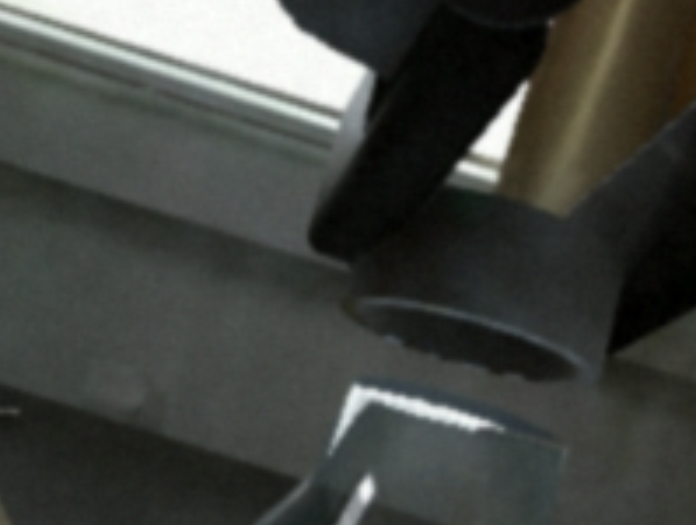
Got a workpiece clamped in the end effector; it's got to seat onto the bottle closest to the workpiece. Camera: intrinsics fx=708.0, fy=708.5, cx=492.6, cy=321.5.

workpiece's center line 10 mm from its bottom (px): [492, 263]
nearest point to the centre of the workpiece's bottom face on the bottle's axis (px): [481, 349]
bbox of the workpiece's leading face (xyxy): [340, 296, 598, 385]
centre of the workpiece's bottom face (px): [468, 345]
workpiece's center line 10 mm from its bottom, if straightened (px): [496, 259]
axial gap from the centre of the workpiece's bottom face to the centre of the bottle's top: 8 mm
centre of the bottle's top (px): [460, 412]
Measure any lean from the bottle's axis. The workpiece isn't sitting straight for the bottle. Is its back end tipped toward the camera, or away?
Away
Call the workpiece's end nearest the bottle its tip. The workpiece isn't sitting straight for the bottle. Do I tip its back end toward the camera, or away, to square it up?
Toward
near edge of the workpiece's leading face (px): [475, 316]
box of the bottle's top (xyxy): [352, 376, 567, 455]
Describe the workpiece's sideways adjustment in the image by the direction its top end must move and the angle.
Right, 2°
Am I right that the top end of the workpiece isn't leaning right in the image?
Yes
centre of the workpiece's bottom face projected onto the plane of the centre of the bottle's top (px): [448, 410]
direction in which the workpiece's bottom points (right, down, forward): [-0.26, 0.94, -0.22]
